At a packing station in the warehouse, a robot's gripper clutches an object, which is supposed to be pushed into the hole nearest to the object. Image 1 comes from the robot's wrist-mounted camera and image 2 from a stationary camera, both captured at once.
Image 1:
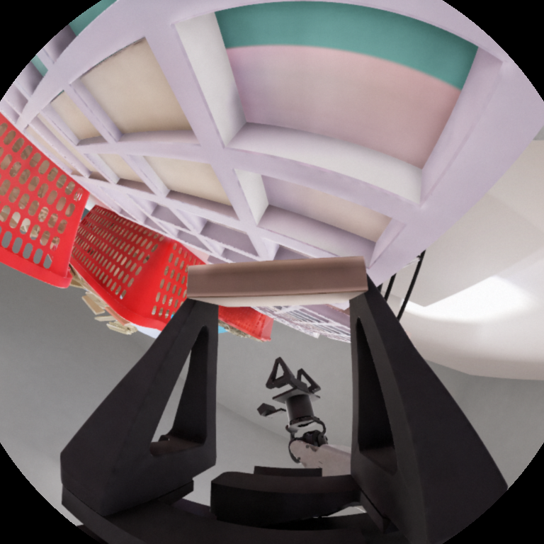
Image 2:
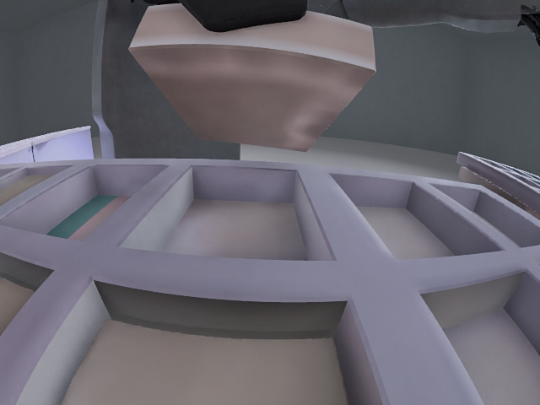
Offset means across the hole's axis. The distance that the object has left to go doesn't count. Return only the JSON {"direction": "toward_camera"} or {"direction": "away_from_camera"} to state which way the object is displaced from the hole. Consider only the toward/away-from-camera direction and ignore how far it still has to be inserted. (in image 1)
{"direction": "away_from_camera"}
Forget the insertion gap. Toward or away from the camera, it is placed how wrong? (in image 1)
Too far away from the camera
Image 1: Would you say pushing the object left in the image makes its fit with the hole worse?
Yes
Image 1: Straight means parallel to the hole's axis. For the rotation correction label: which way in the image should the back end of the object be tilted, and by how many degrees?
Left, 25.7°
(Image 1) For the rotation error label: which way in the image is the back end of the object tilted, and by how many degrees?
Right, 25.7°
